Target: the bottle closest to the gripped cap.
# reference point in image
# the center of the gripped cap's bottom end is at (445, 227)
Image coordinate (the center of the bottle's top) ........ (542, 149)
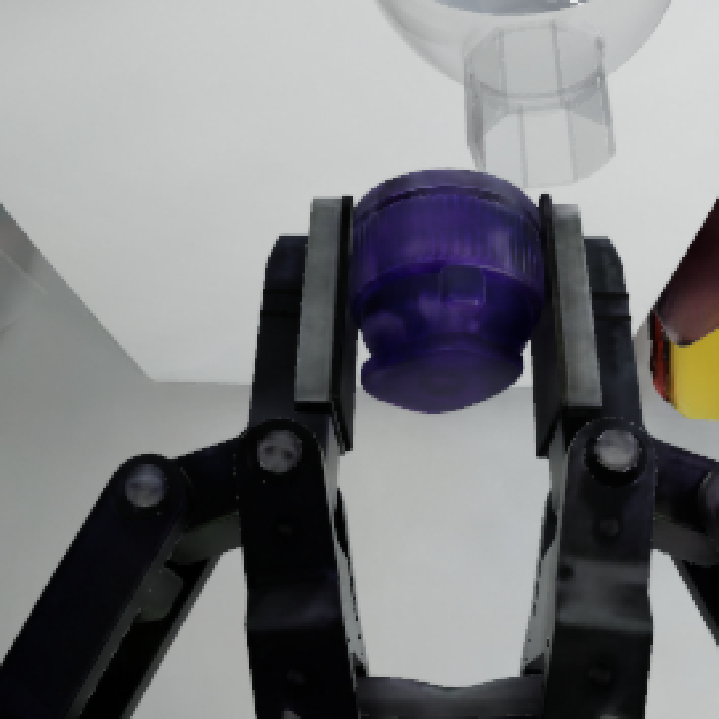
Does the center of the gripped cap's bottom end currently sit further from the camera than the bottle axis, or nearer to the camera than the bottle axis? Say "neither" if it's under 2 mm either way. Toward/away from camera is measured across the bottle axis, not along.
neither

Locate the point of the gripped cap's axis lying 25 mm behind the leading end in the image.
(446, 364)

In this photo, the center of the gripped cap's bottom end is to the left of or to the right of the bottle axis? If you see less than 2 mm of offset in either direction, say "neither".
left

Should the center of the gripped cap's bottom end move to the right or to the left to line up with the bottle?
right

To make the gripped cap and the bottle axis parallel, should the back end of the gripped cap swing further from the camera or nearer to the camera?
further

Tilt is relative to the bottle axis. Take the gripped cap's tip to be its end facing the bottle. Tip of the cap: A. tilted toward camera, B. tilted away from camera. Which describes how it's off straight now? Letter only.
B

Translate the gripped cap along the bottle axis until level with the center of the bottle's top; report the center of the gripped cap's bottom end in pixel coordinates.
(444, 157)

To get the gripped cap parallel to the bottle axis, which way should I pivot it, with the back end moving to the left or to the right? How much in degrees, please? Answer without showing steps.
0 deg

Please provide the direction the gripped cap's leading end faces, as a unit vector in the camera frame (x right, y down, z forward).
[0.01, -0.85, 0.53]
